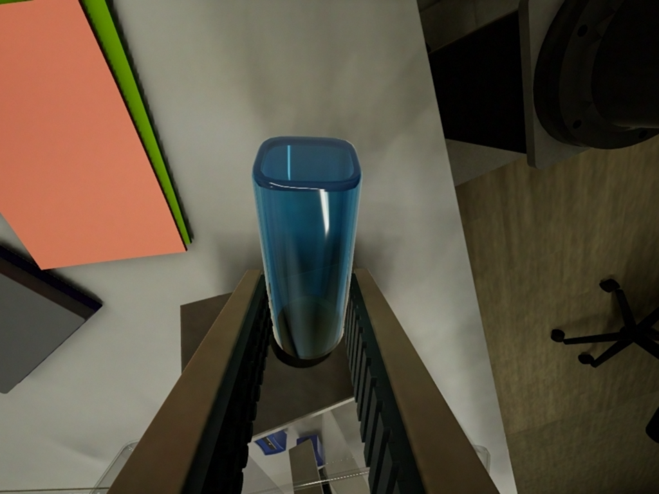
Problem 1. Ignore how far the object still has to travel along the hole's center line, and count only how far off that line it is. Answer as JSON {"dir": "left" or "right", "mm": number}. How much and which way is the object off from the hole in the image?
{"dir": "right", "mm": 2.2}

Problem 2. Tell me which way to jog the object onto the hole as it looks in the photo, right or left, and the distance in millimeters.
Left, 2.2 millimeters

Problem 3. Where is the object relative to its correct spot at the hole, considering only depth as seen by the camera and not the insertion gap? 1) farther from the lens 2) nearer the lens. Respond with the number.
2

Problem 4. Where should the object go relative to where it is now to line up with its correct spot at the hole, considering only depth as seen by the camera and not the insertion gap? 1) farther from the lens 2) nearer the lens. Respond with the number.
1

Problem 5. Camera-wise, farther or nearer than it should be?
Nearer

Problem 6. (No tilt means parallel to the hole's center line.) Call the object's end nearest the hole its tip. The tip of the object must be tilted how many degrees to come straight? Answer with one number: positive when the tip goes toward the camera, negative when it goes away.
-9°

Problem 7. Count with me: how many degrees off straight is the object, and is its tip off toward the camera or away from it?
9 degrees, toward the camera.
